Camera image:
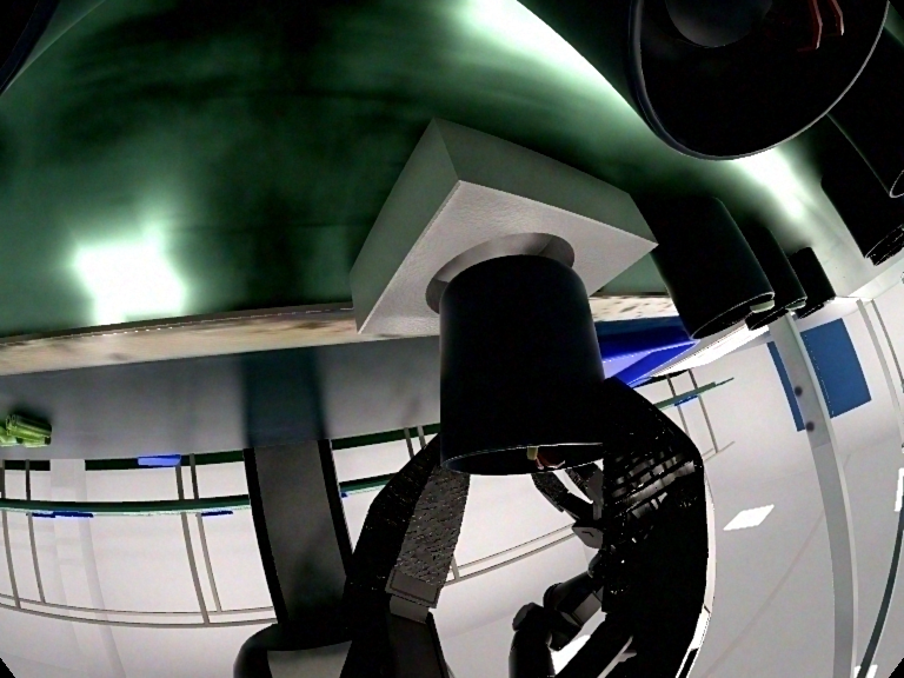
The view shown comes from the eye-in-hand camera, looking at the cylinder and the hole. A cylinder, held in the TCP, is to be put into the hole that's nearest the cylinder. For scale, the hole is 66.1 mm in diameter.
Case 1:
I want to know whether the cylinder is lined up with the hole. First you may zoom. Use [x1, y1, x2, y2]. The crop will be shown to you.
[350, 150, 730, 530]
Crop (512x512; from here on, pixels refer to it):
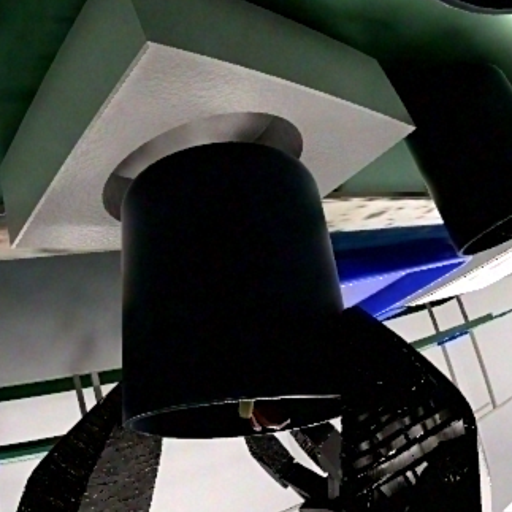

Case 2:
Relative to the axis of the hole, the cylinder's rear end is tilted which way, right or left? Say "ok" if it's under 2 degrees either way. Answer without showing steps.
Left

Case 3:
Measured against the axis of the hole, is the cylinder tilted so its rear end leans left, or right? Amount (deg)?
10 degrees left
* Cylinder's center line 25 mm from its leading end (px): [228, 273]

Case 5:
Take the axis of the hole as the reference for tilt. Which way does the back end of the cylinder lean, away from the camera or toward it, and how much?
Toward the camera, 10 degrees.
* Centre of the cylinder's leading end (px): [220, 202]
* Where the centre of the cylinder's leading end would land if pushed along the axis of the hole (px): [213, 183]
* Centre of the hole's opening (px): [205, 178]
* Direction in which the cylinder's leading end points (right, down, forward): [-0.02, -0.88, 0.47]
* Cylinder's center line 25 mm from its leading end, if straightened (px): [244, 274]
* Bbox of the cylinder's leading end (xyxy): [123, 139, 315, 249]
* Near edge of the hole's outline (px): [184, 123]

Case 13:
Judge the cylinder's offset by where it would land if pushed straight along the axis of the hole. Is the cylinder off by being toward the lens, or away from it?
Away from the lens, 5.2 mm.

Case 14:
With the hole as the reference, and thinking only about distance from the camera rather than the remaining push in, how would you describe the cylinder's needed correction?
Closer to the camera
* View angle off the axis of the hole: 63 degrees
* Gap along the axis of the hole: 7.3 mm
